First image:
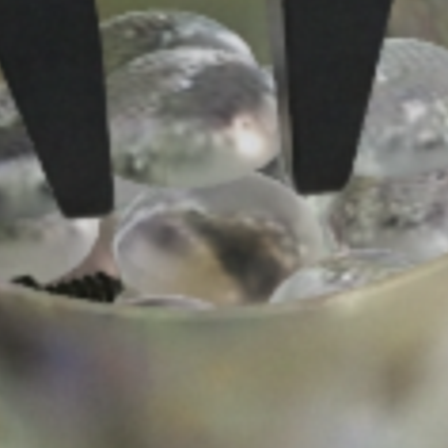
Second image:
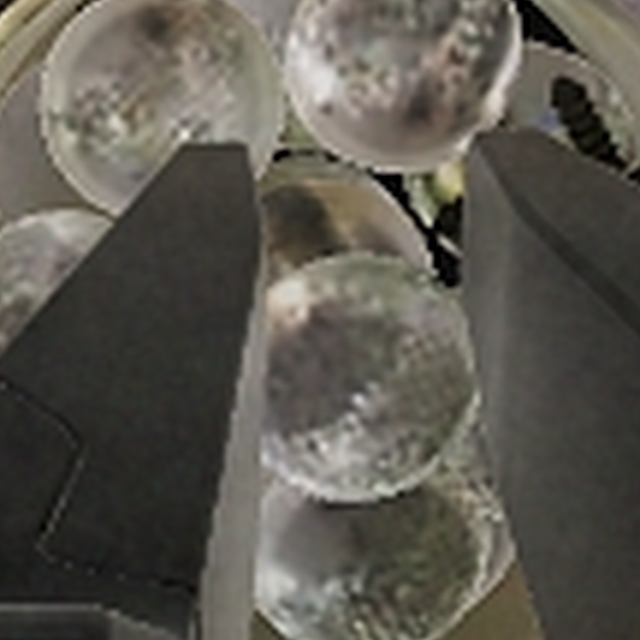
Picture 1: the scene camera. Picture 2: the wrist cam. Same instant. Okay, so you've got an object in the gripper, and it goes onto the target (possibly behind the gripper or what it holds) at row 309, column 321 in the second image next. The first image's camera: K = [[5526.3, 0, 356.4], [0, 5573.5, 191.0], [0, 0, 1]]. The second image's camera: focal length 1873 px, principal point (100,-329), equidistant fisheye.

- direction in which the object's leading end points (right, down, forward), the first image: [0.04, 0.83, 0.55]
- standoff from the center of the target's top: 4 mm
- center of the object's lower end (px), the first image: (187,131)
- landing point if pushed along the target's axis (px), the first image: (190,180)
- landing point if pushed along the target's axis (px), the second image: (346,359)
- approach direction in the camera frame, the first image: [0.03, 0.84, 0.55]
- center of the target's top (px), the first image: (216,203)
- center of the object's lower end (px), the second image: (353,375)

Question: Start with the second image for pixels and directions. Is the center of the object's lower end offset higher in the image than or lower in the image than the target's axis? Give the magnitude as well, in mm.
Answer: 3 mm lower

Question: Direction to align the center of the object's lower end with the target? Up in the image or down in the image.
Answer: up
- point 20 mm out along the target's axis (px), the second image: (354,389)
